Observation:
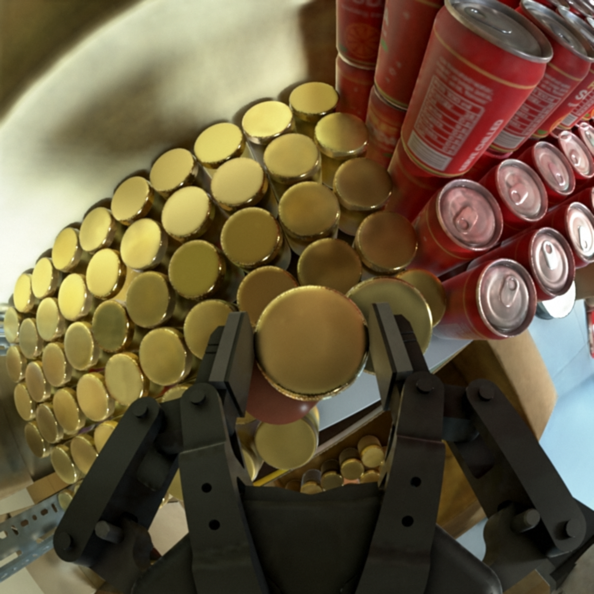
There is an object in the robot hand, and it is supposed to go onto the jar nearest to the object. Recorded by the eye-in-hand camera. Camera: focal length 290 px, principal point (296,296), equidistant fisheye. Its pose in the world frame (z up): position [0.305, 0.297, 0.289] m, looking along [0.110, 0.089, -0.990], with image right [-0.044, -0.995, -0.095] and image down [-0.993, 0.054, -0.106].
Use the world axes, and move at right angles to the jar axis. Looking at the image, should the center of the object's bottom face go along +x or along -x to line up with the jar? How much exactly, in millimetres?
20.1 mm -x

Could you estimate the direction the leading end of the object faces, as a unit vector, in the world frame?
[-0.29, 0.02, -0.96]

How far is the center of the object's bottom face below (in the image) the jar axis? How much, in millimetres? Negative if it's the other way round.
-20.9

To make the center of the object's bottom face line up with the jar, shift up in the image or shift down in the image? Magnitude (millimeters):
20.9 mm down

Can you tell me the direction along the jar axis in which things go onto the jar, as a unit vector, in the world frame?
[0.00, 0.00, -1.00]

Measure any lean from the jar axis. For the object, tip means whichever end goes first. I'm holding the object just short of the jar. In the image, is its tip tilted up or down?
Down

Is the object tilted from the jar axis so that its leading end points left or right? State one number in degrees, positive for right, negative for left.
0
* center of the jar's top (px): (275,384)
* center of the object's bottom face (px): (311,344)
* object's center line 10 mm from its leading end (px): (310,338)
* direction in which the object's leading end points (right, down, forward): [0.09, 0.39, 0.92]
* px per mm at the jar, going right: 2.0
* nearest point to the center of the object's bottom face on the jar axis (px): (271,388)
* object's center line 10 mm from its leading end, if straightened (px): (310,345)
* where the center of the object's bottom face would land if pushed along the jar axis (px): (312,342)
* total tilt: 17°
